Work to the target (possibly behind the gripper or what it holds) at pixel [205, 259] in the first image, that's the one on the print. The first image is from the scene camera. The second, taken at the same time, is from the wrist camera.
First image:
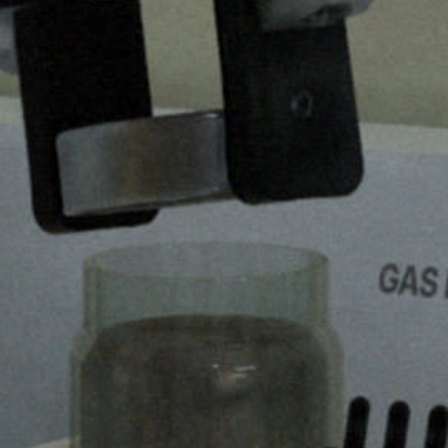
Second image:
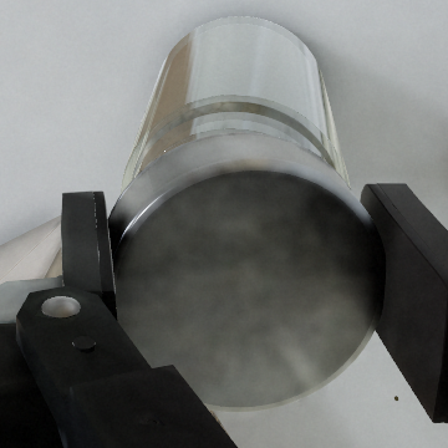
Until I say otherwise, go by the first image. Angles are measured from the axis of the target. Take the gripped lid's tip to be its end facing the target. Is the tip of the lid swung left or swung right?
It's swung right.
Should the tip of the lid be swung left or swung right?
It should be swung left.
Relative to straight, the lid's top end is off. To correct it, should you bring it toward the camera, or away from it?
toward
